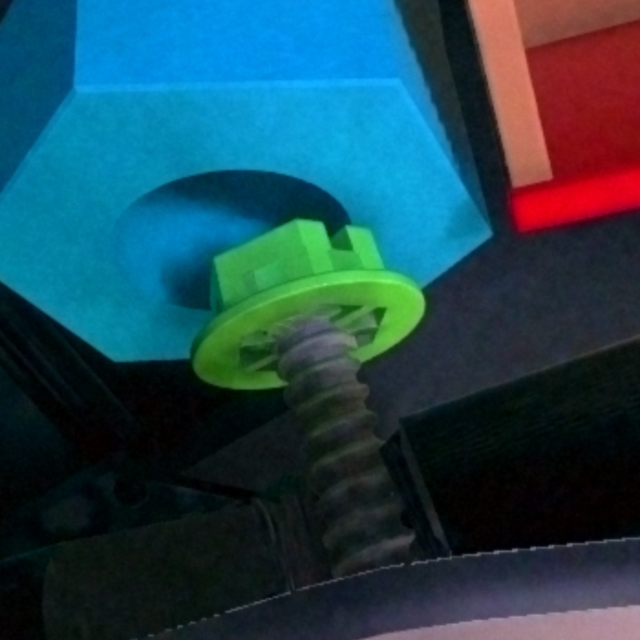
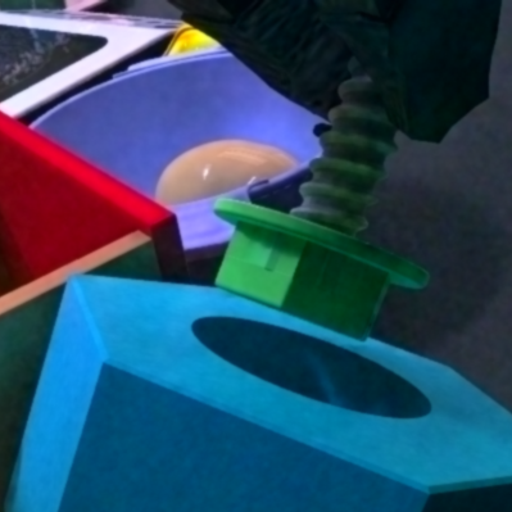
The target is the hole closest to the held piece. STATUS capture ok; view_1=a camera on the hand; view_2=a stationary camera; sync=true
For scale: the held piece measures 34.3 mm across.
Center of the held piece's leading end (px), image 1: (287, 262)
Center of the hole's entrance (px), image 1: (231, 246)
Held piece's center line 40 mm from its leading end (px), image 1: (366, 528)
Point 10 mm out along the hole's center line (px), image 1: (235, 302)
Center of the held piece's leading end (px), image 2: (290, 315)
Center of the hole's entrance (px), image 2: (309, 363)
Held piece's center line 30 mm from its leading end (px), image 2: (363, 130)
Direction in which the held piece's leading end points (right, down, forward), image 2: [-0.35, 0.93, 0.11]
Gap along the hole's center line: 5 mm
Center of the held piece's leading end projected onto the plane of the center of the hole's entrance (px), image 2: (280, 342)
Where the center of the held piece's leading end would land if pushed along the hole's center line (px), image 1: (284, 237)

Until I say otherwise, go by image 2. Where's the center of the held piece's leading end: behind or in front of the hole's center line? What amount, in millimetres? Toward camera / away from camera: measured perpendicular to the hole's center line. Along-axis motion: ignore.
Behind, 6 mm

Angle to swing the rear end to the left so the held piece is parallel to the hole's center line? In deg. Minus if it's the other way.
+1

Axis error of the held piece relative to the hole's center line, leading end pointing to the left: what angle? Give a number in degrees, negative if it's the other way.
+1

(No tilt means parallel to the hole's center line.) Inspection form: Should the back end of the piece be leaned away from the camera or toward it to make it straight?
The back end should be leaned 12° toward the camera.

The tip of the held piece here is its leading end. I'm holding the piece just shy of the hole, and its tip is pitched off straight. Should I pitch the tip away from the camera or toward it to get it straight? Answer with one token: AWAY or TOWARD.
AWAY

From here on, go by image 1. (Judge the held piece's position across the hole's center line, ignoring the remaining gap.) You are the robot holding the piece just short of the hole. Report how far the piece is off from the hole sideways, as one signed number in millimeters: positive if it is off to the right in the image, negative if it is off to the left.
+8 mm
